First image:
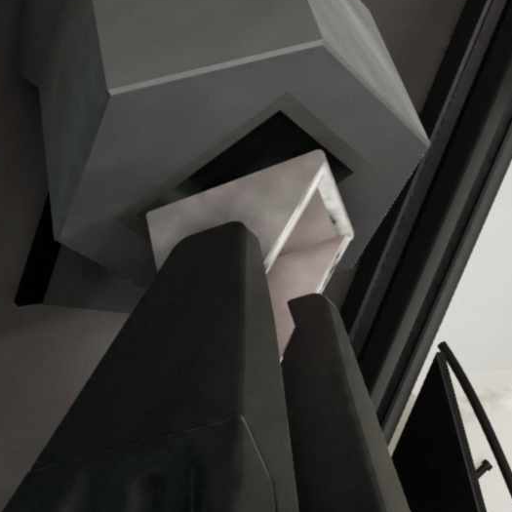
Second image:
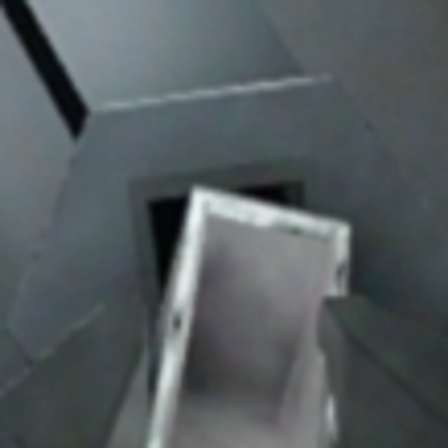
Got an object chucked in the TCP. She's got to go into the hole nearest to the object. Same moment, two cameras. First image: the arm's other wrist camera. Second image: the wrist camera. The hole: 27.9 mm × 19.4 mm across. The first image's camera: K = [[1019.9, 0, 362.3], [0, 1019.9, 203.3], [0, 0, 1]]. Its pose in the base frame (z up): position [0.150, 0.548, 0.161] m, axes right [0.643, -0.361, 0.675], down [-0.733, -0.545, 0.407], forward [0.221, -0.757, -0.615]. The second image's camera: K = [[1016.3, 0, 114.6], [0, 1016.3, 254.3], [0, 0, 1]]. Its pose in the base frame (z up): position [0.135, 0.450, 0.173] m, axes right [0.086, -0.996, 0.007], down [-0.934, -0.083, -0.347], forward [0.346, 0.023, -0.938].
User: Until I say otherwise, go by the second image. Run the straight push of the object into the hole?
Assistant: No. Twist the object 22 degrees counterclockwise, as seen from its tail end. Then guide it straight in.
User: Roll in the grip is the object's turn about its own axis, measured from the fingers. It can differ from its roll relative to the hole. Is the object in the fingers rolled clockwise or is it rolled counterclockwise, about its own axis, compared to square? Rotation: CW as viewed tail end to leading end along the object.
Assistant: Clockwise
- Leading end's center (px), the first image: [253, 218]
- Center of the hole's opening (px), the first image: [247, 193]
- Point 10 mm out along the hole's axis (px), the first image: [260, 241]
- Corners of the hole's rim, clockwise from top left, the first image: [136, 214], [279, 110], [354, 172], [219, 265]
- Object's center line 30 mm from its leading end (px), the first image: [300, 383]
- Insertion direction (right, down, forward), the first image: [-0.27, -0.72, 0.64]
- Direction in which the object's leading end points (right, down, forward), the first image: [-0.28, -0.72, 0.64]
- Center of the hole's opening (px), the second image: [236, 300]
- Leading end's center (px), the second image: [240, 311]
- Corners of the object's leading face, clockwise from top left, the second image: [193, 183], [345, 221], [285, 434], [138, 398]
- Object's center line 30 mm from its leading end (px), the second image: [271, 380]
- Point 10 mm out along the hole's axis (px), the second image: [244, 318]
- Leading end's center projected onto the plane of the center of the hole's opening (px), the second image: [236, 302]
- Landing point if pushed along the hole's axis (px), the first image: [246, 193]
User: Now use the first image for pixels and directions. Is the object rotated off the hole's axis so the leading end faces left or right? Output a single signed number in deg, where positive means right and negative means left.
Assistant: 0
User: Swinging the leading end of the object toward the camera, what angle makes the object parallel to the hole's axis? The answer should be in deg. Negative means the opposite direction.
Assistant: 0
